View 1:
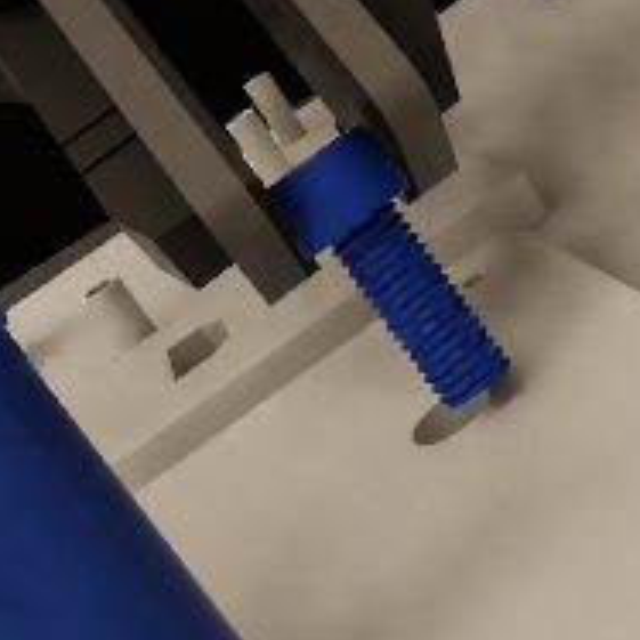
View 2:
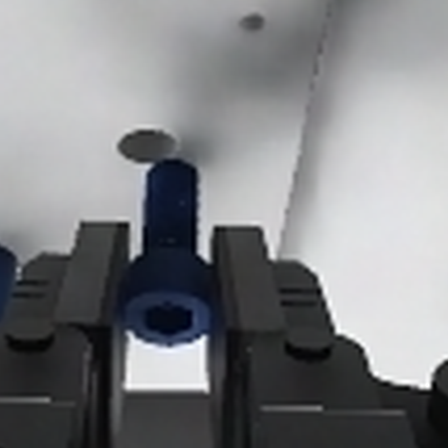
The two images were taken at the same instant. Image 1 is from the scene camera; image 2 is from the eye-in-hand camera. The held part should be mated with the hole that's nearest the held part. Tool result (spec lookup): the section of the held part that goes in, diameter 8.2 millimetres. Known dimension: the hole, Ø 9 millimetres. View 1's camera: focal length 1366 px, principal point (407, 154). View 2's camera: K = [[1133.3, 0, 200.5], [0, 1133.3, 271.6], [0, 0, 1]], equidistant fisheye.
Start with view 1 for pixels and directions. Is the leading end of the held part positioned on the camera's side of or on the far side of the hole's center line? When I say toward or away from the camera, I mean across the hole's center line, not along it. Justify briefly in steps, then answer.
View 1: leading end at (478, 385), hole at (449, 414)
View 2: leading end at (172, 175), hole at (148, 147)
Let g be the gap along the axis, d the offset away from view 1's camera, and s the offset to the right in view 1
s ≈ 4.0 mm
In view 1 it looks 0.7 mm out along the axis: 0.92 g + 0.39 d - 0.01 s = 0.7
In view 2 it looks 4.3 mm out along the axis: 0.83 g - 0.56 d + 0.03 s = 4.3
Solving: g = 2.4 mm, d = -3.9 mm
Answer: camera's side
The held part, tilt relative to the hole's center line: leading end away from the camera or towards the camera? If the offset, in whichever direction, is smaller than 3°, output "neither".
towards
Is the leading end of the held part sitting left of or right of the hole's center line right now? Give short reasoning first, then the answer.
Leading end at (478, 385), hole at (449, 414)
Gap along the axis ≈ 2.4 mm
Pushed straight in, it lands at (490, 404)
Its miss has a component of 39.5 px right
Scale that way ≈ 9.82 px/mm
Offset = 39.5 / 9.82 = 4.0 mm
Answer: right
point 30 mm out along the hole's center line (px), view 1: (288, 179)
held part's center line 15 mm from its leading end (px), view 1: (390, 264)
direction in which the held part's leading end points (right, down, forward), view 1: [0.59, 0.81, 0.01]
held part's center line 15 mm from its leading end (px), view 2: (170, 248)
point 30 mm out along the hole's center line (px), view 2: (144, 326)
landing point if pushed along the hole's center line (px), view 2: (172, 162)
